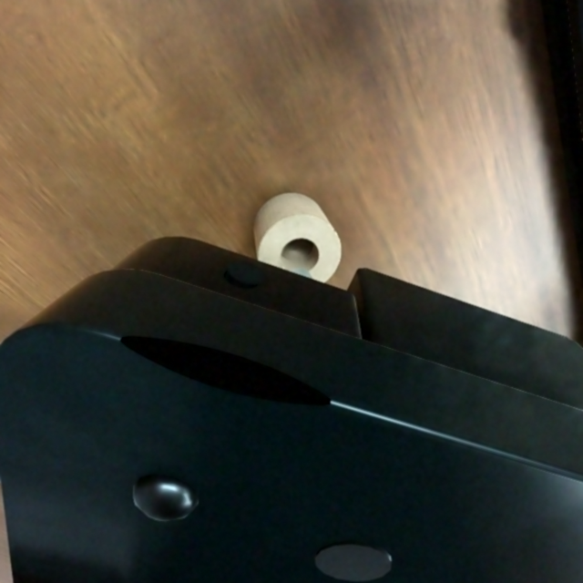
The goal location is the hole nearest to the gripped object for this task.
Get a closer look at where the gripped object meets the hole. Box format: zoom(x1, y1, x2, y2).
zoom(240, 210, 360, 330)
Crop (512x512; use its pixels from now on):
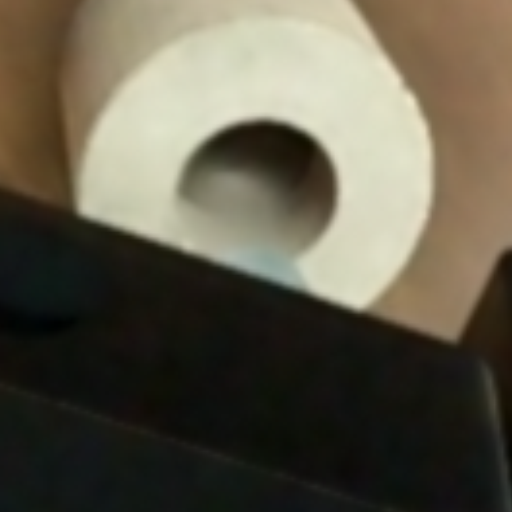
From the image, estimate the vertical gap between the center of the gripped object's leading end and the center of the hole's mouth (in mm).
7.7 mm
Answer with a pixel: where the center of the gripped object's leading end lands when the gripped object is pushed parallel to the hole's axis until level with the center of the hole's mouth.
x=231, y=265
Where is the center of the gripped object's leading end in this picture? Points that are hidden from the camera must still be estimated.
x=242, y=303
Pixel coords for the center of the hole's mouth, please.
x=257, y=197
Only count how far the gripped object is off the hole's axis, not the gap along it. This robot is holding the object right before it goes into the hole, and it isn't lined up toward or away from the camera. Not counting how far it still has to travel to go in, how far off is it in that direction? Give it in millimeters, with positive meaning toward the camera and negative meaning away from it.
-6.2 mm
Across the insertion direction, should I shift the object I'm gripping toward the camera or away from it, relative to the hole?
I should shift it toward the camera.
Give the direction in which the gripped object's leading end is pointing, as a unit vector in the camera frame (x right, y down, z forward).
[-0.23, -0.53, 0.81]
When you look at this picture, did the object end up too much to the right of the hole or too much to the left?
left
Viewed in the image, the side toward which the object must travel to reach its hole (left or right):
Right
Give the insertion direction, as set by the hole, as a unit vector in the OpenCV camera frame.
[-0.13, -0.51, 0.85]
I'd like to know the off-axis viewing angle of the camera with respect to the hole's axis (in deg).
27°
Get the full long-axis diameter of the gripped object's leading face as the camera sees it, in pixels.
132 px
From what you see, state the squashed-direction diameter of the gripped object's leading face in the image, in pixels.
109 px
